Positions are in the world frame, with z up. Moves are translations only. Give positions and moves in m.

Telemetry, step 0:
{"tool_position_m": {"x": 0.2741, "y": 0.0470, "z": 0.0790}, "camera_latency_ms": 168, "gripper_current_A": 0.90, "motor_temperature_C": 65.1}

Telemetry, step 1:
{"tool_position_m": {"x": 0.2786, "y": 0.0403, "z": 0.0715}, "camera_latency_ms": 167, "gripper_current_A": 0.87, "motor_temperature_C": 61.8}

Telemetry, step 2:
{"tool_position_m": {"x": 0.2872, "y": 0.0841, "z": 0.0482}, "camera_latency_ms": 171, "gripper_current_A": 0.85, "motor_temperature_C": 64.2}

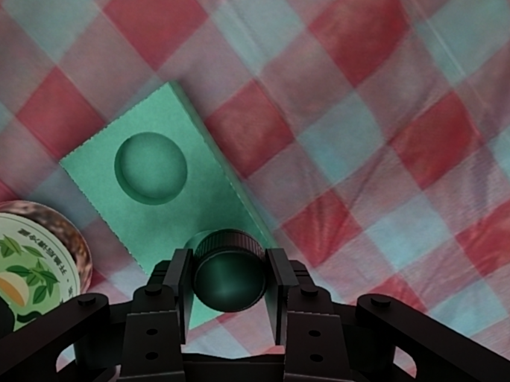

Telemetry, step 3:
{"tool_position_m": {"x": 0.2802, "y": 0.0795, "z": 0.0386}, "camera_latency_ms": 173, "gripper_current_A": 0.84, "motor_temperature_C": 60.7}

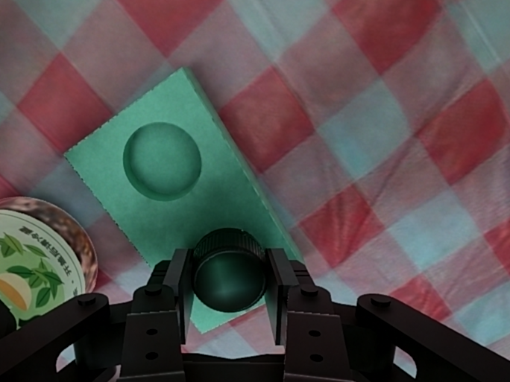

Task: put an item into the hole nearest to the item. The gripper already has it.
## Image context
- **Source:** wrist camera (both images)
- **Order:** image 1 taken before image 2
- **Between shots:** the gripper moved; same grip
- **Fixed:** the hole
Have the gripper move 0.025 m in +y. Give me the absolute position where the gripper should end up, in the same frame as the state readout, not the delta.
{"x": 0.2802, "y": 0.1045, "z": 0.0386}
